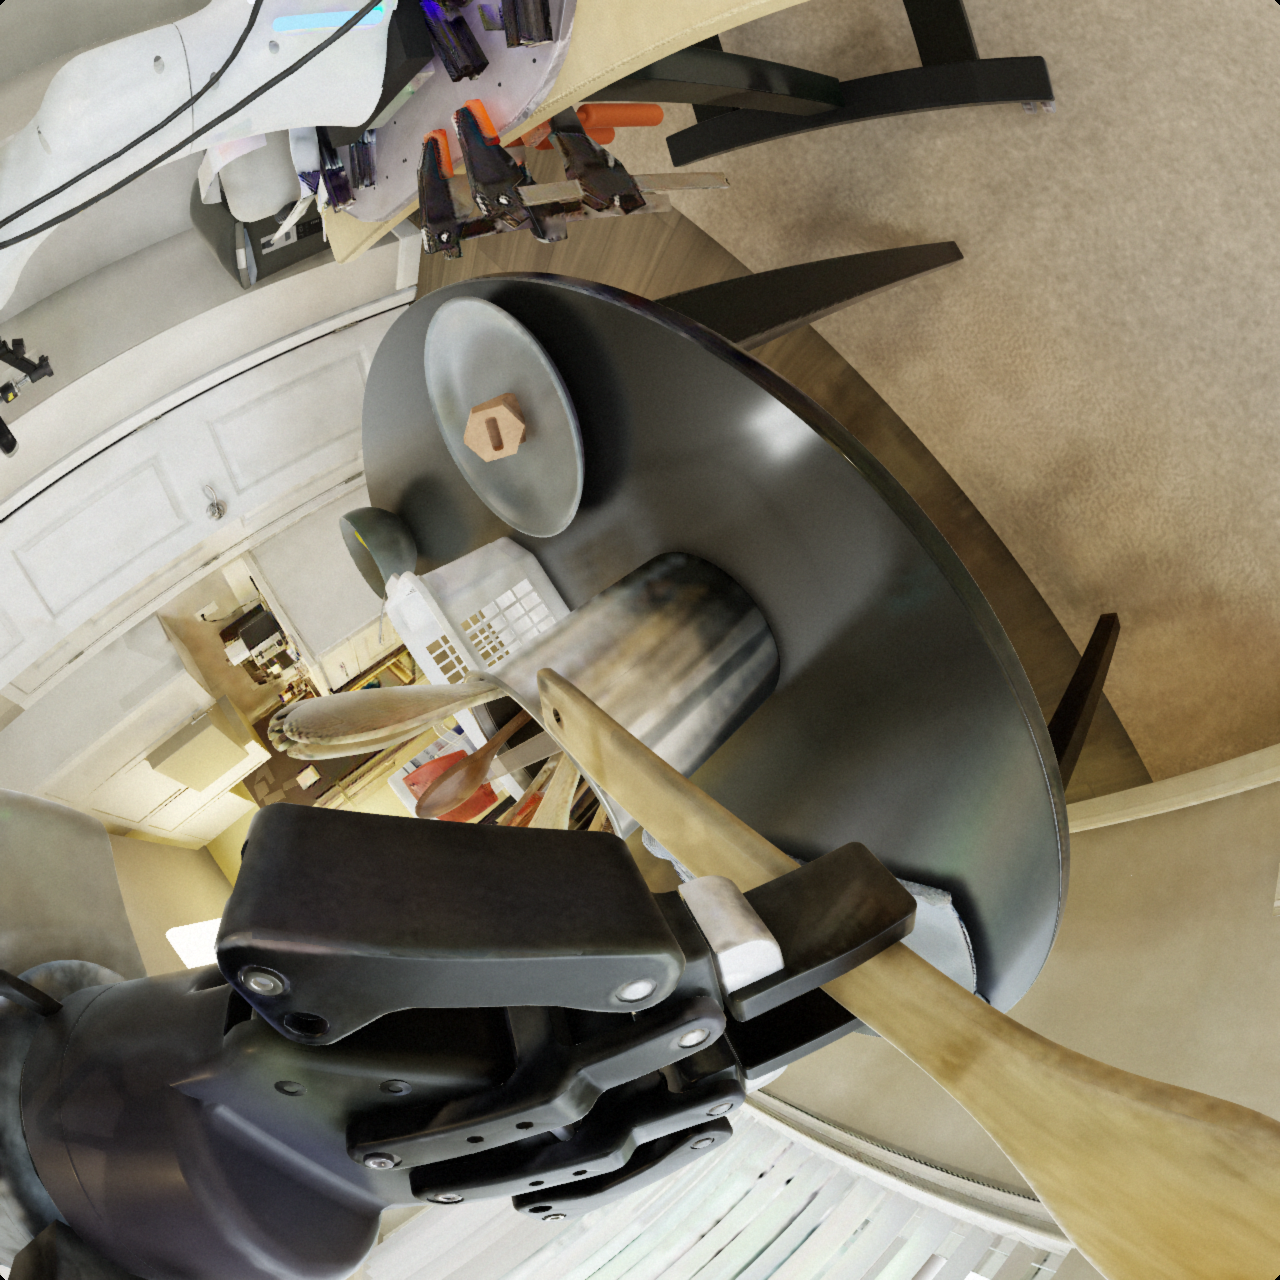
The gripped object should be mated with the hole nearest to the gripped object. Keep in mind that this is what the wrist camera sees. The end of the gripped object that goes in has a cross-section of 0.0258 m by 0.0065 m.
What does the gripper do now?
Tilt the gripped object's tail end 16.1 degrees left and 17.1 degrees away from the camera, pivoting on its leading end. Turn it 10.8 degrees counterclockwise, as seen from its tail end. Then slide it straight in.
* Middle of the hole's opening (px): (494, 434)
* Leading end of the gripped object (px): (545, 696)
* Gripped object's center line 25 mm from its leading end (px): (573, 724)
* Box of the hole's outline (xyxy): [483, 415, 504, 452]
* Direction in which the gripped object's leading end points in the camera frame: [-0.49, -0.29, 0.82]
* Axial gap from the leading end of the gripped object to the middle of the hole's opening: 282.4 mm
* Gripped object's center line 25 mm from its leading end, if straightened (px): (557, 746)
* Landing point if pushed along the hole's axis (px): (494, 433)
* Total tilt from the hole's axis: 23.3 degrees
